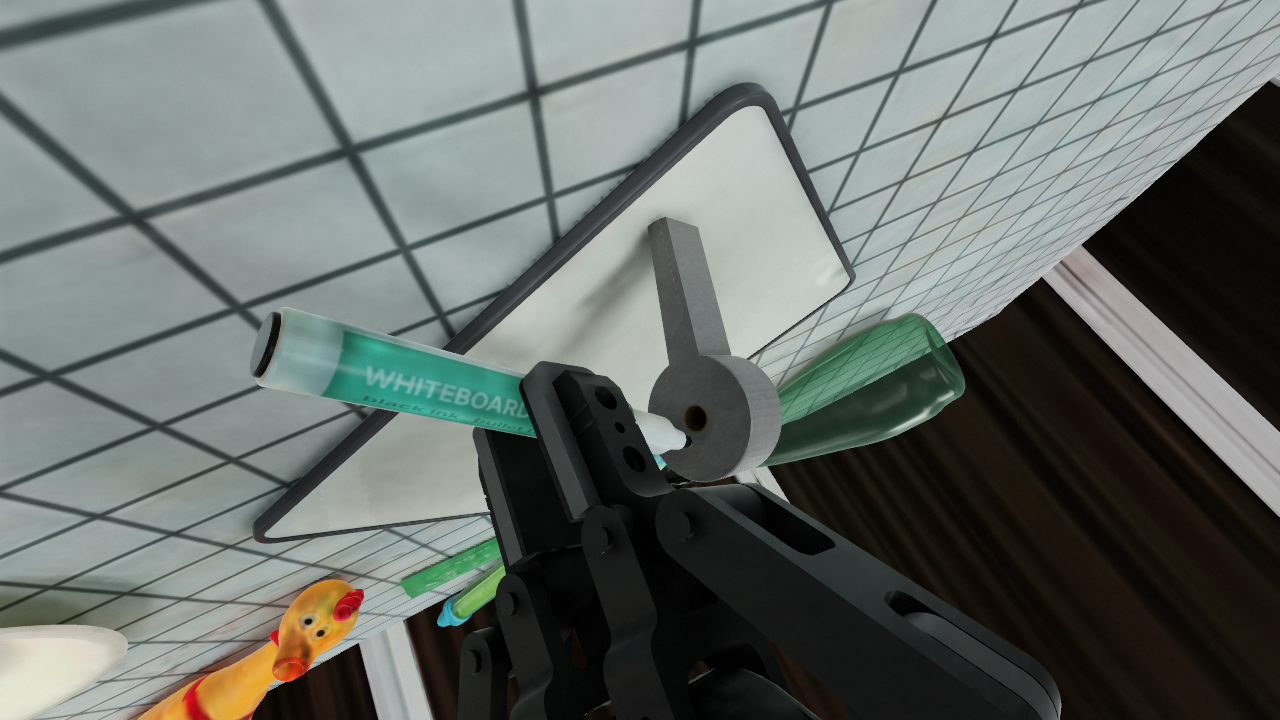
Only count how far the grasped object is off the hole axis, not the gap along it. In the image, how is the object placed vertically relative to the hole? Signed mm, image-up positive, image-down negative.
-7.9 mm

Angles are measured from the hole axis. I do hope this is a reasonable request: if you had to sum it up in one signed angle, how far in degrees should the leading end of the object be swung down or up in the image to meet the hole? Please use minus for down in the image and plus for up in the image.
+15°
